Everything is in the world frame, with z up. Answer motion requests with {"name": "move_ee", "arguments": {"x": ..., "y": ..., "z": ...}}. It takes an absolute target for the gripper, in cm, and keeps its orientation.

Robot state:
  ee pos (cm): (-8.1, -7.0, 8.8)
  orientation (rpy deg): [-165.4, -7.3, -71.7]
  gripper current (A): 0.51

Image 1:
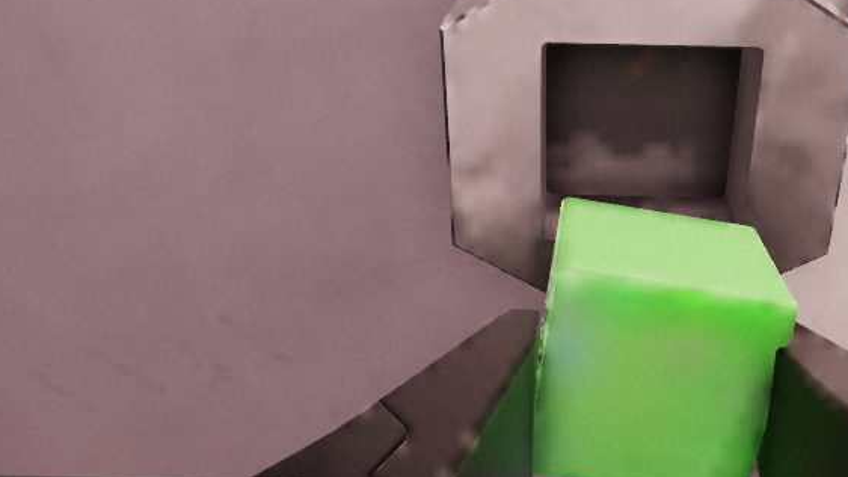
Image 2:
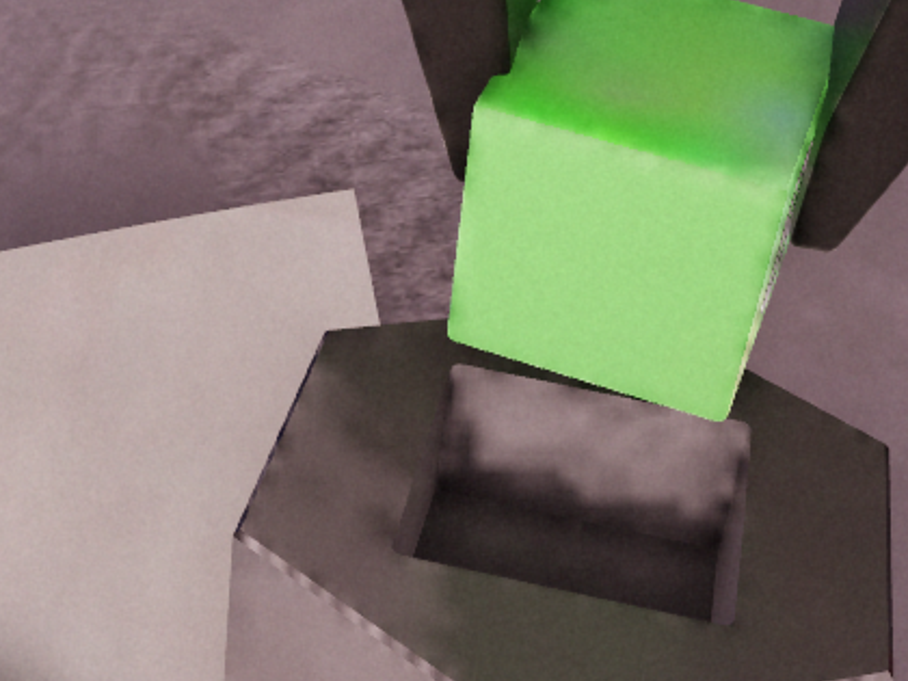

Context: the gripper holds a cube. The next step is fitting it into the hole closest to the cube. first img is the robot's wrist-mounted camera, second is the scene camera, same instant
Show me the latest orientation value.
[-165.4, -7.3, -71.7]
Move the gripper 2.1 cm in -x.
{"name": "move_ee", "arguments": {"x": -10.2, "y": -7.0, "z": 8.8}}
